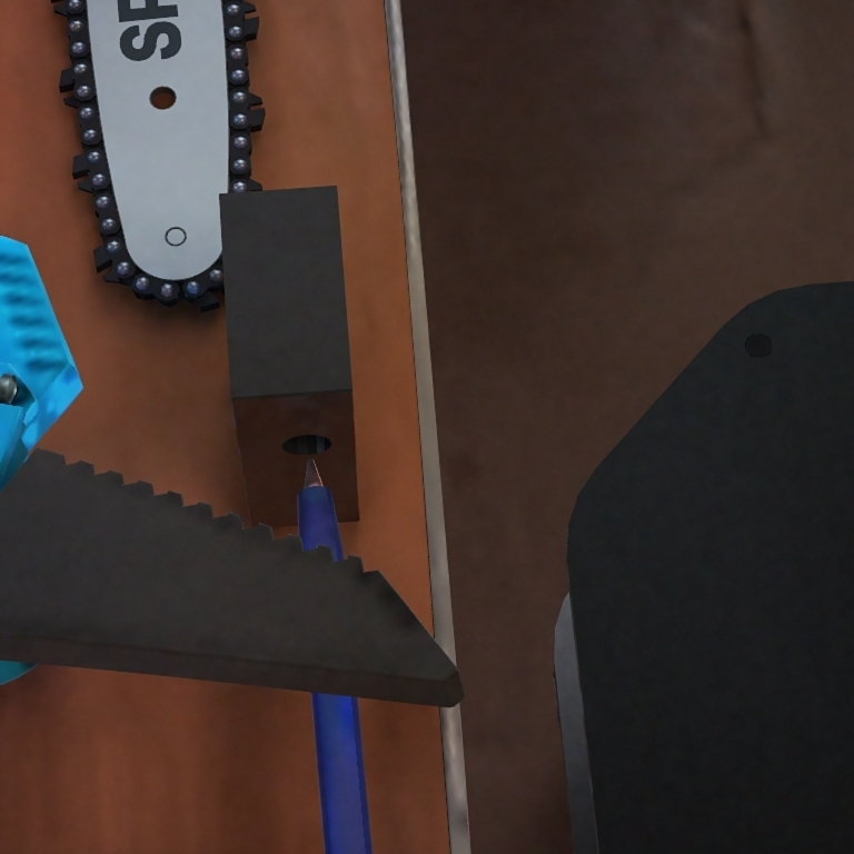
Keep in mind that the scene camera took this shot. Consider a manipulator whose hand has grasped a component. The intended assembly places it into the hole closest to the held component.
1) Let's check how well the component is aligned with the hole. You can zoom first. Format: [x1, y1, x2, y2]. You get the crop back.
[230, 420, 390, 580]
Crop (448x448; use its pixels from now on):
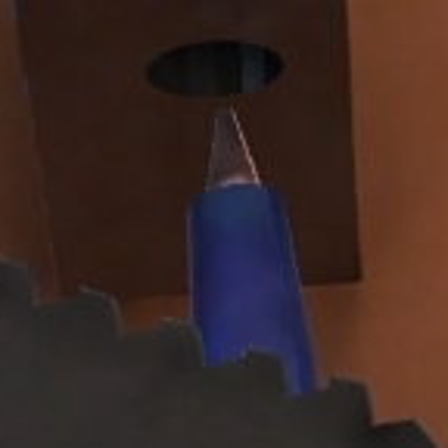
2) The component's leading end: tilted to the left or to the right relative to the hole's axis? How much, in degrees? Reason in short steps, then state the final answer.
Leading end at (224, 111)
10 mm back along its center line: (239, 228)
If it were straight, that would be at (233, 234)
The difference has a component of 6.7 px to the right
At about 13.39 px/mm, that's 6.7 / 13.39 = 0.5 mm
Its back end leans asin(0.5 / 10) = 3° that way, so its leading end points to the left
So: Left, 3 degrees
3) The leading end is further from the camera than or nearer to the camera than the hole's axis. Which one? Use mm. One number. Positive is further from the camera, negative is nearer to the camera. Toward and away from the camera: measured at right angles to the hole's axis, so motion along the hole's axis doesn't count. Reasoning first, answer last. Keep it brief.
Leading end at (224, 111), hole at (214, 69)
Gap along the axis ≈ 3.5 mm
Pushed straight in, it lands at (221, 68)
Its miss has a component of 0.2 px nearer to the camera
Scale that way ≈ 5.22 px/mm
Offset = 0.2 / 5.22 = 0.0 mm
So: 0.0
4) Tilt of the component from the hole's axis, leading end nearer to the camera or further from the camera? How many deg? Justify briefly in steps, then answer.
Leading end at (224, 111)
10 mm back along its center line: (239, 228)
If it were straight, that would be at (233, 234)
The difference has a component of 4.3 px nearer to the camera
At about 5.01 px/mm, that's 4.3 / 5.01 = 0.9 mm
Its back end leans asin(0.9 / 10) = 5° that way, so its leading end points further from the camera
So: Further, 5 degrees
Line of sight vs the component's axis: 62 degrees
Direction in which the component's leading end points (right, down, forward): [-0.13, -0.87, 0.47]
